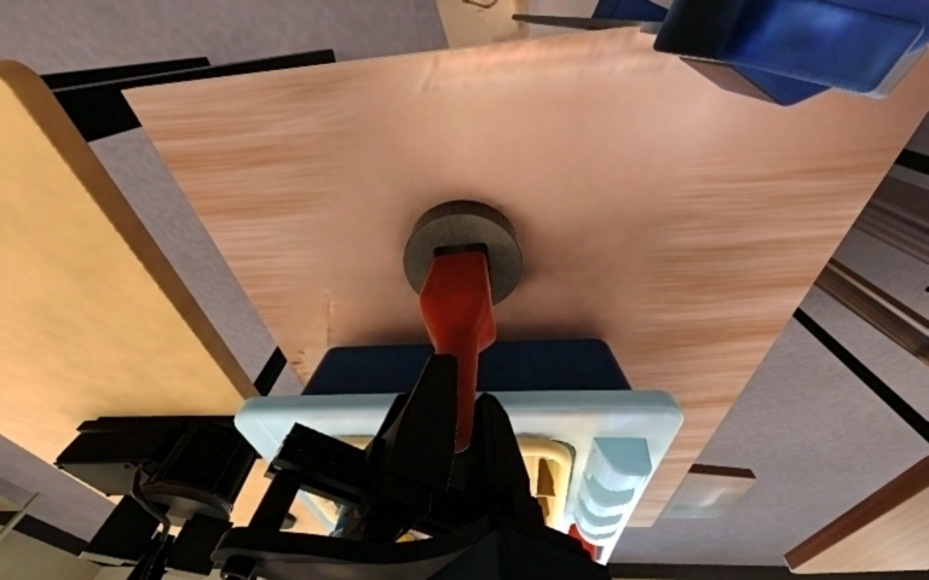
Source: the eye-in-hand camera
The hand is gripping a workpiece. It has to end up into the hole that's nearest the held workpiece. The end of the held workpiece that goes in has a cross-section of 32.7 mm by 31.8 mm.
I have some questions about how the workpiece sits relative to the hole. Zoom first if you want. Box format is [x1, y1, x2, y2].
[350, 230, 570, 450]
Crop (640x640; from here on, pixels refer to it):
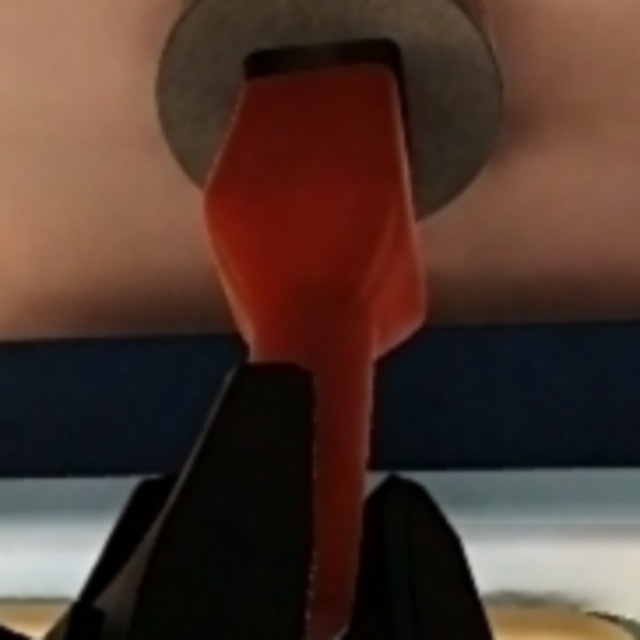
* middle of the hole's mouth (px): (328, 113)
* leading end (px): (326, 137)
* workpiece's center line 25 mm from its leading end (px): (321, 209)
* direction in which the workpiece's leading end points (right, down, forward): [0.03, -0.56, 0.83]
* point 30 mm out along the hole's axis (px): (321, 202)
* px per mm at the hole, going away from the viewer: 3.9
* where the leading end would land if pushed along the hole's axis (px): (328, 113)
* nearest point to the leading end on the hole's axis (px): (326, 136)
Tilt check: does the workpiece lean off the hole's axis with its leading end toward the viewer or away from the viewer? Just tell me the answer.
away
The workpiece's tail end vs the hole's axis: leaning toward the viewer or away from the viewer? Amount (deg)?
4 degrees toward
